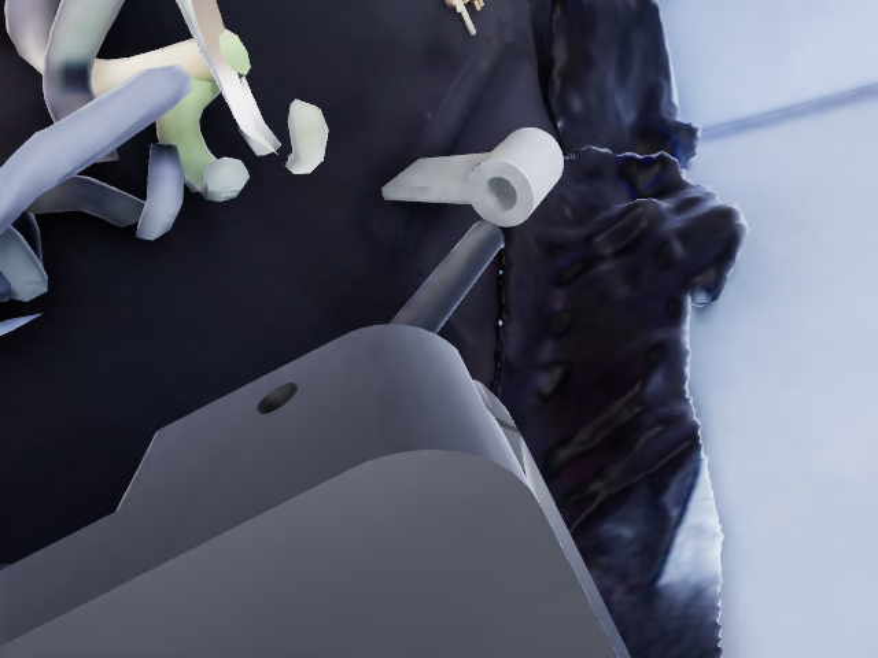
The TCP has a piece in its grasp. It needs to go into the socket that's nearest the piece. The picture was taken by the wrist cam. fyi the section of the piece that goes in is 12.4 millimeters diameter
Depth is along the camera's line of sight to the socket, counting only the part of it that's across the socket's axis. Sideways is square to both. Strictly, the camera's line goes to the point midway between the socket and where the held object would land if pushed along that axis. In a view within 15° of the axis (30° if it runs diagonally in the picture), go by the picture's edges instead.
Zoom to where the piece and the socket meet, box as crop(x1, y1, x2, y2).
crop(390, 120, 590, 320)
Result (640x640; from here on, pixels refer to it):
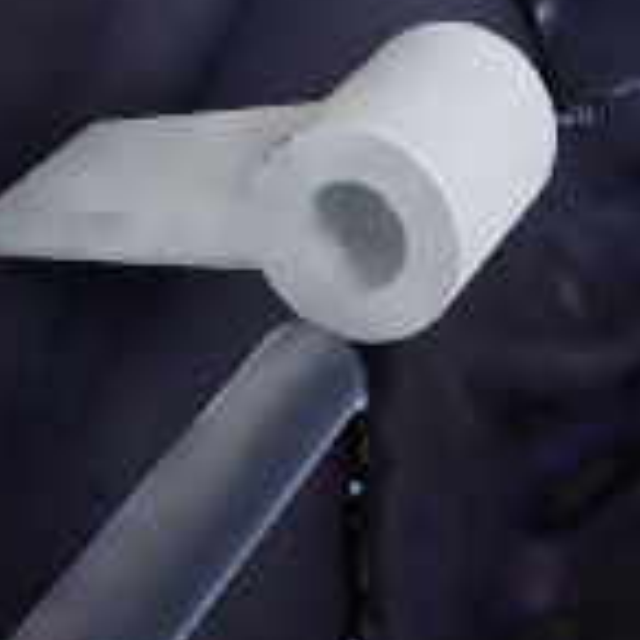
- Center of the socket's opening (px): (351, 238)
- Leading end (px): (313, 371)
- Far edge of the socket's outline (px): (319, 275)
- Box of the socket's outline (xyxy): [298, 182, 406, 292]
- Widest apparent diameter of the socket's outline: 118 px
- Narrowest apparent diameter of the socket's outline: 99 px
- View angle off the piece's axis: 39 degrees
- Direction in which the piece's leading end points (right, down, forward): [0.46, -0.61, 0.64]
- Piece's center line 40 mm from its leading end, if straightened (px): (134, 579)
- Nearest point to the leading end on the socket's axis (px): (300, 293)
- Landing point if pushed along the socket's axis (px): (362, 314)
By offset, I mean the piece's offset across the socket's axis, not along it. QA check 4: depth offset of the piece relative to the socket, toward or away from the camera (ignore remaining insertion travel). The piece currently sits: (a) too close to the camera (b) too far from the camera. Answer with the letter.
b
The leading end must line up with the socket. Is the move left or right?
Left
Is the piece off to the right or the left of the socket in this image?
The right
